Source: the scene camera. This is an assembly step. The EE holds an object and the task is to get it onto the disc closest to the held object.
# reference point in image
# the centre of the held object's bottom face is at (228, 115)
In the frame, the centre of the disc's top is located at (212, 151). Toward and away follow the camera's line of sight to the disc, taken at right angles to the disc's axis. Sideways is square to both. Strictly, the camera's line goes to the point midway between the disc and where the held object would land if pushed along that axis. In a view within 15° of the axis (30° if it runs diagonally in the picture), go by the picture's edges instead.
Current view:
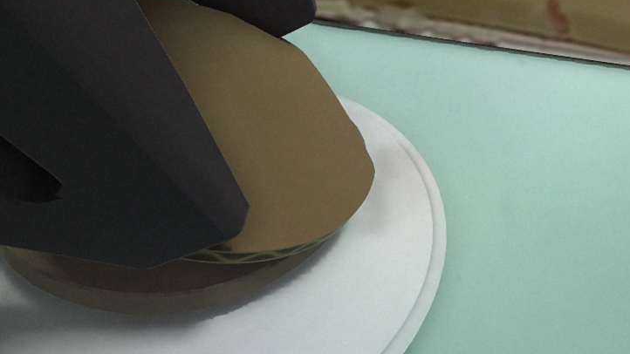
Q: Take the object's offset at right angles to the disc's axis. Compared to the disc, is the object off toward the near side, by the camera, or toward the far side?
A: Toward the near side, 2.5 mm.
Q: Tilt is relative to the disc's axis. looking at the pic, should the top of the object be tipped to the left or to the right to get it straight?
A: left
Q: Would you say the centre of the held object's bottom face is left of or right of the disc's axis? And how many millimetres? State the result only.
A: Right, 2.5 mm
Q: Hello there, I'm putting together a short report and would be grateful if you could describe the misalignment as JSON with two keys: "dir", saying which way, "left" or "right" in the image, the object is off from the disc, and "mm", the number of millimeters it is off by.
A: {"dir": "right", "mm": 2.5}
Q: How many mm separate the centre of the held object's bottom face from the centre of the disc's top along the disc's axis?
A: 10.0 mm
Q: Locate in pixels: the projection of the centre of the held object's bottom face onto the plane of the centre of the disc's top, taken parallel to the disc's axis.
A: (228, 159)
